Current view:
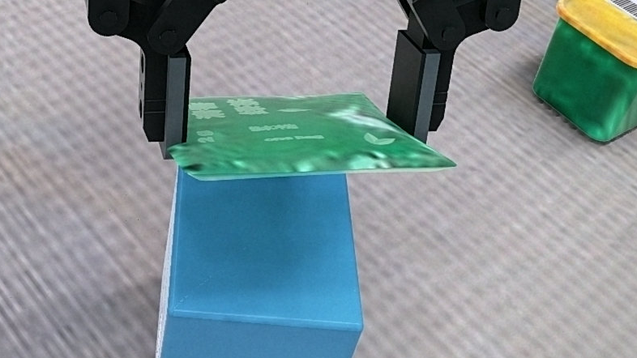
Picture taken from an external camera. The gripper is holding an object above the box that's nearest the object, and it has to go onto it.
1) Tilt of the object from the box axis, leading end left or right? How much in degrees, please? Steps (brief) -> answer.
Leading end at [283, 136]
10 mm back along its center line: [284, 108]
If it were straight, that would be at [288, 115]
The difference has a component of 5.5 px left
At about 2.91 px/mm, that's 5.5 / 2.91 = 1.9 mm
Its back end leans asin(1.9 / 10) = 11° that way, so its leading end points right
So: right, 11°
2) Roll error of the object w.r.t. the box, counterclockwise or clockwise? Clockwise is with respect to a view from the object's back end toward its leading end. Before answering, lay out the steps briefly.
Across its leading end, its midline runs from [163, 140] to [397, 132]
Matched to the box, that would run from [162, 135] to [402, 137]
So it's rolled about 8° counterclockwise
So: counterclockwise
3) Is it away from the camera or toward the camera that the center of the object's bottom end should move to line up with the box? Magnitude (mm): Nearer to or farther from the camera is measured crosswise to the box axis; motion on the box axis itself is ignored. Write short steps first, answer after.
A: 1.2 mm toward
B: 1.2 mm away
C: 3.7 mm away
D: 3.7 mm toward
Leading end at [283, 136], box at [265, 231]
Gap along the axis ≈ 45.3 mm
Pushed straight on, it lands at [263, 223]
Its miss has a component of 7.4 px away from the camera
Scale that way ≈ 1.99 px/mm
Offset = 7.4 / 1.99 = 3.7 mm
So: D
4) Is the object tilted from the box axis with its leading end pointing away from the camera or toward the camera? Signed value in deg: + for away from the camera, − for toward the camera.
-26
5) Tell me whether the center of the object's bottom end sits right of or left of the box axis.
left
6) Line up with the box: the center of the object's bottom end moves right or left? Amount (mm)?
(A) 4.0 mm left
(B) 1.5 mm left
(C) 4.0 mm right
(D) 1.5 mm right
D
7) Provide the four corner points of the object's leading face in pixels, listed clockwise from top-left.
[150, 107], [357, 101], [450, 173], [181, 184]
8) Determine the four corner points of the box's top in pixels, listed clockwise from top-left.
[179, 147], [345, 164], [365, 328], [168, 312]
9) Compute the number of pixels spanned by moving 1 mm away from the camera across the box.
2.0
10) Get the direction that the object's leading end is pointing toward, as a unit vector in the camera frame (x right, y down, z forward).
[-0.02, 0.98, 0.20]
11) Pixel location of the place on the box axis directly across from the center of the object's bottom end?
[285, 144]
